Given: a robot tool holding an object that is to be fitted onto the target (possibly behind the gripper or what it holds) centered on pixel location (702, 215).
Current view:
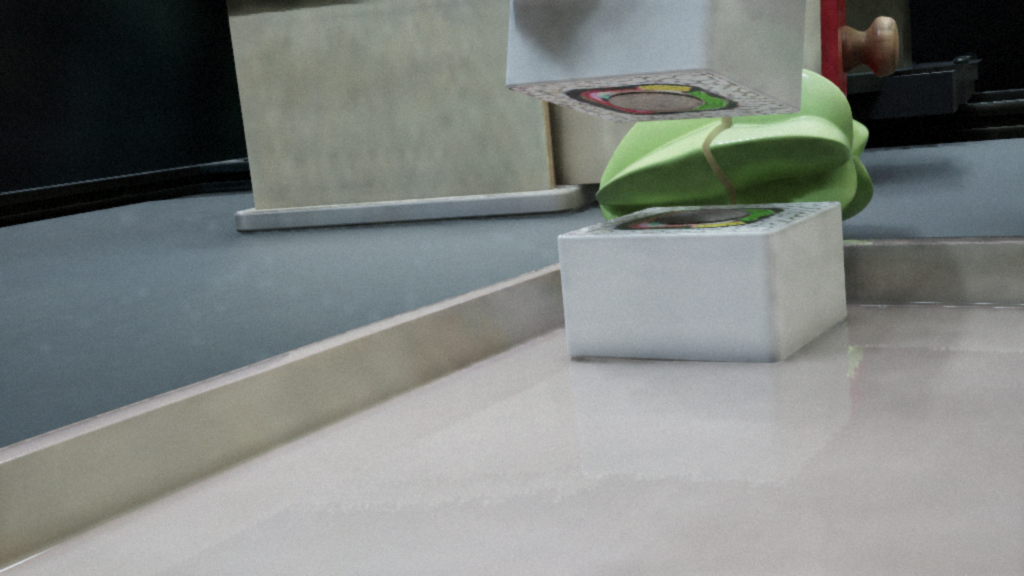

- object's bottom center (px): (655, 103)
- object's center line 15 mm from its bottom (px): (659, 14)
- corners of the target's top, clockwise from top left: (551, 233), (648, 204), (845, 197), (770, 228)
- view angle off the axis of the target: 83.4 degrees
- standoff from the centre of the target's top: 19.2 mm
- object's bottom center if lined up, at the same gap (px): (694, 100)
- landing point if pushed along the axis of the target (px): (663, 217)
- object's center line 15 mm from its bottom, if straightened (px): (648, 12)
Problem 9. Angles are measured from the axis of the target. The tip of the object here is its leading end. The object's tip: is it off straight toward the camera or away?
Toward, by 11.6°.
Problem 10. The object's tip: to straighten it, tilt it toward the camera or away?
Away, by 11.6°.
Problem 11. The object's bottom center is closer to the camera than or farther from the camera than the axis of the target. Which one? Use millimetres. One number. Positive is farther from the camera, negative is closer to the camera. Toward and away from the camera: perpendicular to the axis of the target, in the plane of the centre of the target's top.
1.6
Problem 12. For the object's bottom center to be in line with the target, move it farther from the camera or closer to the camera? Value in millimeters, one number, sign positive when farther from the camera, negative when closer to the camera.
-1.6
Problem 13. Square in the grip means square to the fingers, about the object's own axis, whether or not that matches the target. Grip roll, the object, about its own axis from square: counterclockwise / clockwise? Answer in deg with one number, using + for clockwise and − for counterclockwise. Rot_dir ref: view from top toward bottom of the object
-6.2
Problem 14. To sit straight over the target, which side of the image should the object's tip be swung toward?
Right
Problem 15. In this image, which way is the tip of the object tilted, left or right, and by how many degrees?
Left, 7.1 degrees
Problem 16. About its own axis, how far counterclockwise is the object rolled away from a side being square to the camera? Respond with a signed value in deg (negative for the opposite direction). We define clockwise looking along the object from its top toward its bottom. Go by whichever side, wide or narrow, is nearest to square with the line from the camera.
-29.2
